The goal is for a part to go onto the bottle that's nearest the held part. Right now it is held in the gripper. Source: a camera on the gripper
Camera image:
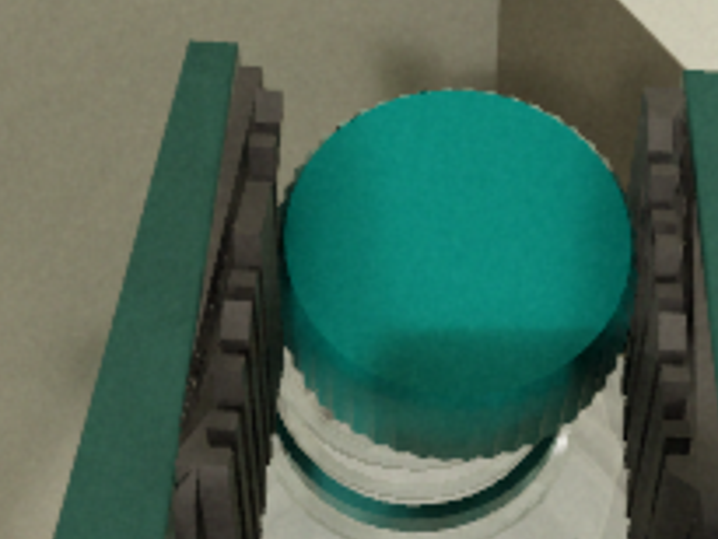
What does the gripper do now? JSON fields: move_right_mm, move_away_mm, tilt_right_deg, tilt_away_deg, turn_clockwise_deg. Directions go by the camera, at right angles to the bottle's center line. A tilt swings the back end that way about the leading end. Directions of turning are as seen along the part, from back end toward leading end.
{"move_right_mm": -3.6, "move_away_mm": 0.0, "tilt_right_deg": -2, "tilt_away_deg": 1, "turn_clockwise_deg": 0}
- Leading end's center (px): (456, 297)
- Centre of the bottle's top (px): (417, 328)
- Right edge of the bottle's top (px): (566, 325)
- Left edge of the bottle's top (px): (264, 331)
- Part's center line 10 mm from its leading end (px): (459, 247)
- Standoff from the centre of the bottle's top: 6.4 mm
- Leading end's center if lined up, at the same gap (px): (415, 298)
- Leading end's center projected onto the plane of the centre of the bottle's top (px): (456, 328)
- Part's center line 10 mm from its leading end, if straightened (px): (456, 246)
